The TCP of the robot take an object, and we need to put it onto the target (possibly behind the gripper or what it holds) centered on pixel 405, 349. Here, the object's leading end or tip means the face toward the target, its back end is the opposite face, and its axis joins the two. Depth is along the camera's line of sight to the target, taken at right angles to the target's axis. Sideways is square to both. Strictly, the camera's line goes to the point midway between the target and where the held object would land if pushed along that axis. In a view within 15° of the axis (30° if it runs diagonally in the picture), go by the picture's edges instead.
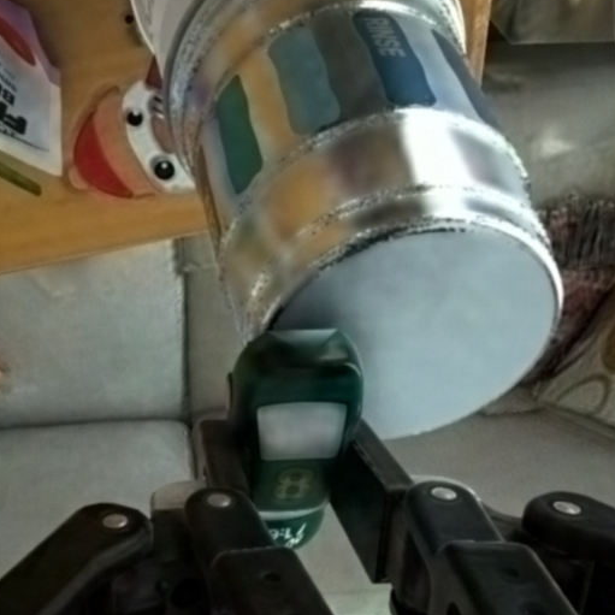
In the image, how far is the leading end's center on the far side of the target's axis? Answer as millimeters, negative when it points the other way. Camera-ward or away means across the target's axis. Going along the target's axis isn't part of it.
13
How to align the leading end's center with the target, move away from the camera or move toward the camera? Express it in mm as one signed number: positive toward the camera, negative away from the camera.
13
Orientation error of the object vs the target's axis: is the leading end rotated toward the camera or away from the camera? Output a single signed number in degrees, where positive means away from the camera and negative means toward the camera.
-1
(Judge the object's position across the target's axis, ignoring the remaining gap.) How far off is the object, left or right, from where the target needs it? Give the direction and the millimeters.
33 mm left
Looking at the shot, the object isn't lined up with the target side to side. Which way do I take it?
Right
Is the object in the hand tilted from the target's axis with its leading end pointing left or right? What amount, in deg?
0 deg
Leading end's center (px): (275, 437)
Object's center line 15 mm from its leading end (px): (284, 489)
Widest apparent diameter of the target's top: 322 px
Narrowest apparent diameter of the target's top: 205 px
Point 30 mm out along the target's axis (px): (445, 457)
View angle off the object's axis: 53 deg
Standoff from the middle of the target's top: 4 mm
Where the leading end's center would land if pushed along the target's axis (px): (272, 423)
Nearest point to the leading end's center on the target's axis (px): (410, 363)
